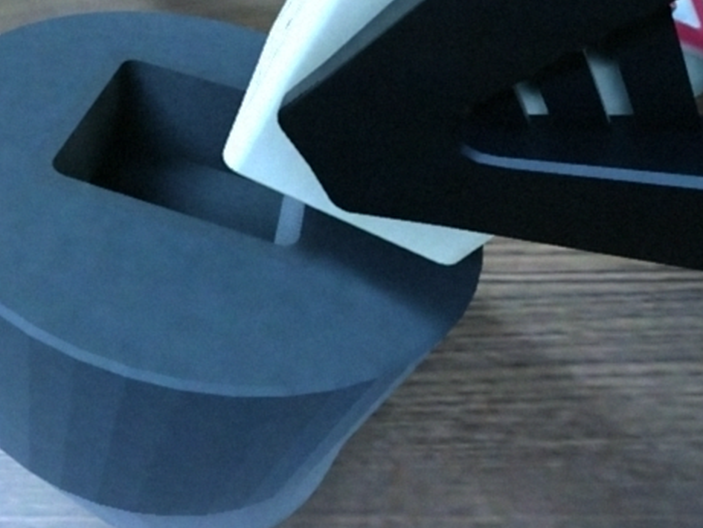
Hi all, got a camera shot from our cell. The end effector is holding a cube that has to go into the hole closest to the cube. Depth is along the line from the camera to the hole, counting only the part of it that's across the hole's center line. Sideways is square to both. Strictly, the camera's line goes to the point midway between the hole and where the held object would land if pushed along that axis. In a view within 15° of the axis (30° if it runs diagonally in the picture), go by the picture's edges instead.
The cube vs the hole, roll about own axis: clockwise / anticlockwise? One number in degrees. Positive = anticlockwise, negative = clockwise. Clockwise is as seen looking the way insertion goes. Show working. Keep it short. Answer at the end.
Across its leading end, its midline runs from (248, 88) to (459, 182)
Matched to the hole, that would run from (247, 89) to (459, 180)
So it's rolled about 1° clockwise
=> -1
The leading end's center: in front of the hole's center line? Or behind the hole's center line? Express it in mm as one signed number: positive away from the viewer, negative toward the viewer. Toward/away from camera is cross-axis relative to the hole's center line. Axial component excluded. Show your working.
Leading end at (353, 135), hole at (197, 137)
Gap along the axis ≈ 10.9 mm
Pushed straight in, it lands at (322, 196)
Its miss has a component of 15.9 px toward the viewer
Scale that way ≈ 3.96 px/mm
Offset = 15.9 / 3.96 = 4.0 mm
=> -4.0
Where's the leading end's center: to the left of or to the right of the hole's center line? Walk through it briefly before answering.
Leading end at (353, 135), hole at (197, 137)
Gap along the axis ≈ 10.9 mm
Pushed straight in, it lands at (322, 196)
Its miss has a component of 137.0 px to the right
Scale that way ≈ 6.79 px/mm
Offset = 137.0 / 6.79 = 20.2 mm
=> right
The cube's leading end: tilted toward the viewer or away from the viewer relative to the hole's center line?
away
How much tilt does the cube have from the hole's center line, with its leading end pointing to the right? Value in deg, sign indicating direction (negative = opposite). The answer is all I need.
-9
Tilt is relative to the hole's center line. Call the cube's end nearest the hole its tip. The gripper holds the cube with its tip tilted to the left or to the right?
The tip is tilted to the left.
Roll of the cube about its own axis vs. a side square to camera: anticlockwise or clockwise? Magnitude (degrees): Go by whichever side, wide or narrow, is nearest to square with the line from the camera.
anticlockwise, 17 degrees
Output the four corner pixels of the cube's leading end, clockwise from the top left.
(272, 26), (462, 109), (455, 273), (217, 166)
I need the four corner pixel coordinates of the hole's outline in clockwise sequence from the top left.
(126, 56), (319, 112), (297, 250), (45, 169)
